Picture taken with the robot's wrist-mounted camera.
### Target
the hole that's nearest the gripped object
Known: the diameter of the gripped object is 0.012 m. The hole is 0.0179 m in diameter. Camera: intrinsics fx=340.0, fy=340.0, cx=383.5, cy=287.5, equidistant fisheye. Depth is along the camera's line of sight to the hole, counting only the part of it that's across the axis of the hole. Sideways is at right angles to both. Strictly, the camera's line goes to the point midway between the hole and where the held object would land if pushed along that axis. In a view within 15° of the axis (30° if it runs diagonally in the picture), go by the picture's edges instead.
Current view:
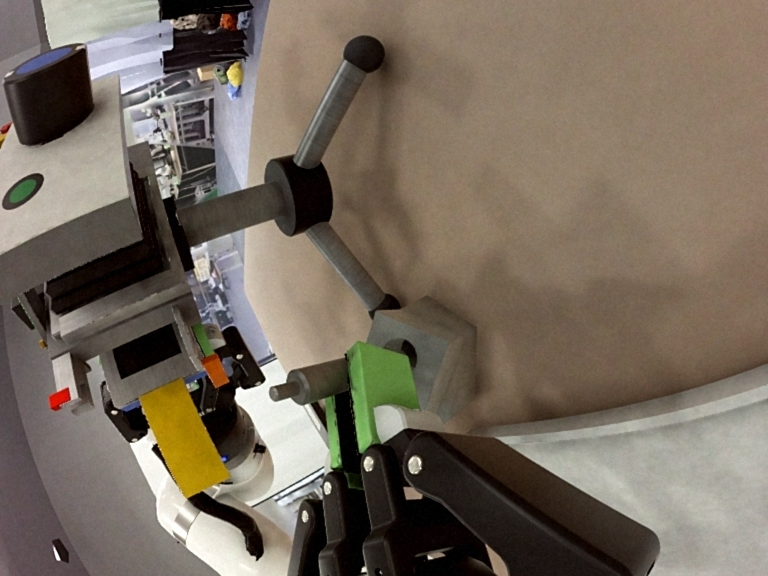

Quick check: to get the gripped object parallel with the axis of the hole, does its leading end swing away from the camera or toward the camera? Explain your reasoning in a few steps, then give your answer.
If it were straight, the gripped object would be seen about 27° from end-on
It's seen about 36° from end-on
Its rear end leans 36 - 27 = 9° away from the camera, so its leading end points toward the camera
Final answer: away
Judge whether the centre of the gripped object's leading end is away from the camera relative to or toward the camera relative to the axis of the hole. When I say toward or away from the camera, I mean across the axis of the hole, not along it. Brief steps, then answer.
Leading end at [402, 356], hole at [399, 357]
Gap along the axis ≈ 1.8 mm
Pushed straight in, it lands at [404, 355]
Its miss has a component of 5.6 px toward the camera
Scale that way ≈ 1.98 px/mm
Offset = 5.6 / 1.98 = 2.8 mm
Final answer: toward
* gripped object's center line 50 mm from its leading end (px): [318, 381]
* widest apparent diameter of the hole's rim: 39 px
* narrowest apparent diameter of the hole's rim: 35 px
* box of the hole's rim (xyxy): [381, 337, 417, 376]
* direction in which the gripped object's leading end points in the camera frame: [0.60, -0.02, 0.80]
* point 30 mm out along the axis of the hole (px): [364, 368]
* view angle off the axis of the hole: 27 deg
